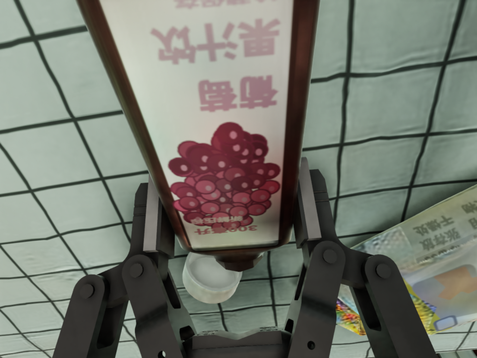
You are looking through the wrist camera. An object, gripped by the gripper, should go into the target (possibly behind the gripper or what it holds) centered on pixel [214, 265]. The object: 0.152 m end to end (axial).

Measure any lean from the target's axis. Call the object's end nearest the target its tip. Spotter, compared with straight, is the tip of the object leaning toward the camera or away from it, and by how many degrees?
Away from the camera, 18°
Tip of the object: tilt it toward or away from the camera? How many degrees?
Toward, 18°
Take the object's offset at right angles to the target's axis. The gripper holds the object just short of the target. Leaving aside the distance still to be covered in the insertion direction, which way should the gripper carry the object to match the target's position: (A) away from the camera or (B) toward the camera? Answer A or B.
B
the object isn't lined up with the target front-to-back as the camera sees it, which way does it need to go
forward, toward the camera
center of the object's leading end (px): (238, 247)
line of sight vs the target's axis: 40°
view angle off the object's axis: 30°
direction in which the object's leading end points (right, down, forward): [0.07, 0.68, 0.73]
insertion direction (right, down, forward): [-0.27, 0.80, 0.54]
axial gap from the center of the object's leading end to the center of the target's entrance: 19.6 mm
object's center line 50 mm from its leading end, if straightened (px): (264, 183)
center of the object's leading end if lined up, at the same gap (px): (221, 244)
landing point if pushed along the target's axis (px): (230, 267)
